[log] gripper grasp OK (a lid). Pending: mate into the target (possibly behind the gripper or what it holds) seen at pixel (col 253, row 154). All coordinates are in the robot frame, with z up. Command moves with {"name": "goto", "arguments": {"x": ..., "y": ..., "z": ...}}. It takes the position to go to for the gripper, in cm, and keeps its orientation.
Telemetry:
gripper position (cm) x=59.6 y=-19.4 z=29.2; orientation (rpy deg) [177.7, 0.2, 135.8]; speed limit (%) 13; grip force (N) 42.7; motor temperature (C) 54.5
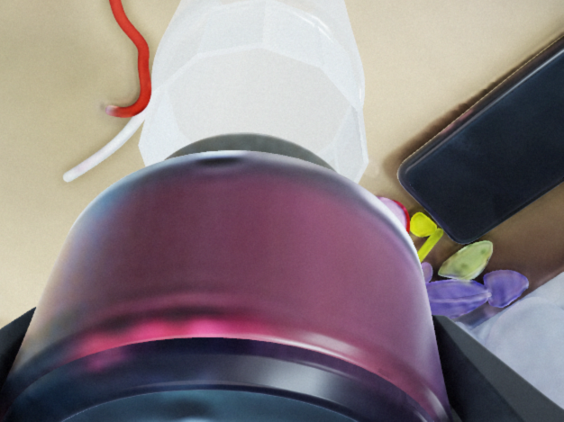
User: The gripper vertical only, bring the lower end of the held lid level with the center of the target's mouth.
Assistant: {"name": "goto", "arguments": {"x": 59.6, "y": -19.4, "z": 26.1}}
